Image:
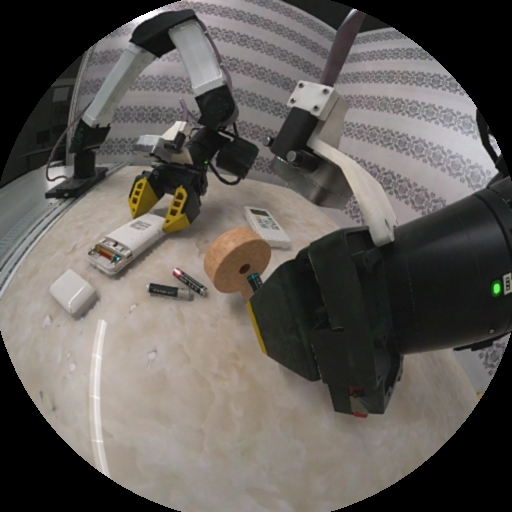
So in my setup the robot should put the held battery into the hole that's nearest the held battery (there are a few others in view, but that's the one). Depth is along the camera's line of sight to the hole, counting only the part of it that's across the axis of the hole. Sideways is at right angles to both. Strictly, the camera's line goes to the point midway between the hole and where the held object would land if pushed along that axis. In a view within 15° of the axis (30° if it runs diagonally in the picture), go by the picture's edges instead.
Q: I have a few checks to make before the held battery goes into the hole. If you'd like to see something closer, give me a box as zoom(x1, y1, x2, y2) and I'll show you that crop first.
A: zoom(220, 250, 320, 350)
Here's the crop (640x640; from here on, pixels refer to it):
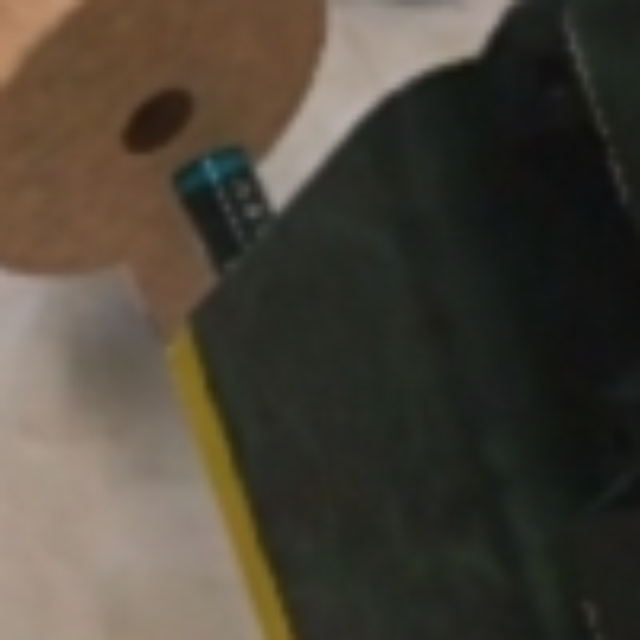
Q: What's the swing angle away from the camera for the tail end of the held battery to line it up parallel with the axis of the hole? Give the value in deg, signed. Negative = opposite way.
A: -19
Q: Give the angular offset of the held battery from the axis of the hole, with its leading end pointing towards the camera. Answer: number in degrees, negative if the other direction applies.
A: 19
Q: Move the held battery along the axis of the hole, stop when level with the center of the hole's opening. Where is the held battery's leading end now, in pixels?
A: [173, 123]
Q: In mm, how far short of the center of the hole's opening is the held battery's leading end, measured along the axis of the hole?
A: 7 mm
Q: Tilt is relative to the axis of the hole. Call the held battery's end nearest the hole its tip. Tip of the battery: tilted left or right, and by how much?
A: Right by 17°
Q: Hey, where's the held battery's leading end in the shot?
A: [205, 158]
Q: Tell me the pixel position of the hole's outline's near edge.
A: [142, 103]
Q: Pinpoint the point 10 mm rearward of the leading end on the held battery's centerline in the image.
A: [238, 231]
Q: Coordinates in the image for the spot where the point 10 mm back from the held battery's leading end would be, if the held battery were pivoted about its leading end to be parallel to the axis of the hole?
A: [253, 212]
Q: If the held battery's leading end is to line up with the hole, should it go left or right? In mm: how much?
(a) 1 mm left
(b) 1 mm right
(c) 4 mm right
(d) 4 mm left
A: a
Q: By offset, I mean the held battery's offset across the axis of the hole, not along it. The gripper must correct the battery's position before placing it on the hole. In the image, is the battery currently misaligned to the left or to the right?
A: To the right
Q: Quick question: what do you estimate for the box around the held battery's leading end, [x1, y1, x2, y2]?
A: [167, 140, 242, 176]
